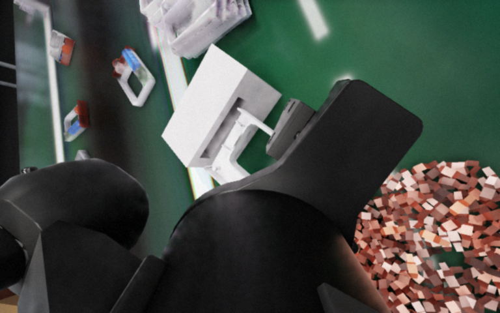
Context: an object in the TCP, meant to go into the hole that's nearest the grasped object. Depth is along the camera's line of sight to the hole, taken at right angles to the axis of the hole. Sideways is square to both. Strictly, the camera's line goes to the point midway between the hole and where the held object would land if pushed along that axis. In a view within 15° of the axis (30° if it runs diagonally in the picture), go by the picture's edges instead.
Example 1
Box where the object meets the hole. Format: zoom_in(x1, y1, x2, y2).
zoom_in(180, 60, 300, 180)
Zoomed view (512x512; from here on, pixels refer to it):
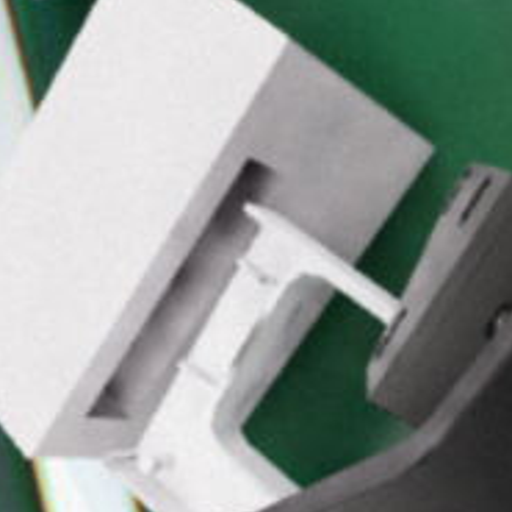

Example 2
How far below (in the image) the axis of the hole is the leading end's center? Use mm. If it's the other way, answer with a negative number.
6.2

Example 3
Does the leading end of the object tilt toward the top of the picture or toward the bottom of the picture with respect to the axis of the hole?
down

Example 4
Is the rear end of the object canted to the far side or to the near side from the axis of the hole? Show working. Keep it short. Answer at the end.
Leading end at (186, 340)
30 mm back along its center line: (287, 425)
If it were straight, that would be at (276, 432)
The difference has a component of 4.6 px to the far side
At about 2.22 px/mm, that's 4.6 / 2.22 = 2.1 mm
Its rear end leans asin(2.1 / 30) = 4° that way, so its leading end points to the near side
So: far side

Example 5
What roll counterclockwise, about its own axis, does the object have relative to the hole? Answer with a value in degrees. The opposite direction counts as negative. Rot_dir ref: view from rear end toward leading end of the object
1

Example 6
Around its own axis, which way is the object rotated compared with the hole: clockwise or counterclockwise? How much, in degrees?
1° counterclockwise

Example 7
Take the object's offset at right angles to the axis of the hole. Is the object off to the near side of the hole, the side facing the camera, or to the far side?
near

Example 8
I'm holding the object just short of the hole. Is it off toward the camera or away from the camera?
It's off toward the camera.
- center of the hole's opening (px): (185, 299)
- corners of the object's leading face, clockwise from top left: (247, 202), (274, 211), (133, 459), (101, 463)
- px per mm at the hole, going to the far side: 2.7
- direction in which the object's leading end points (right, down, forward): [-0.72, -0.59, 0.37]
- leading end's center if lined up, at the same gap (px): (218, 332)
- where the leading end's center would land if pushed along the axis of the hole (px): (152, 306)
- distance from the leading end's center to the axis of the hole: 9.1 mm
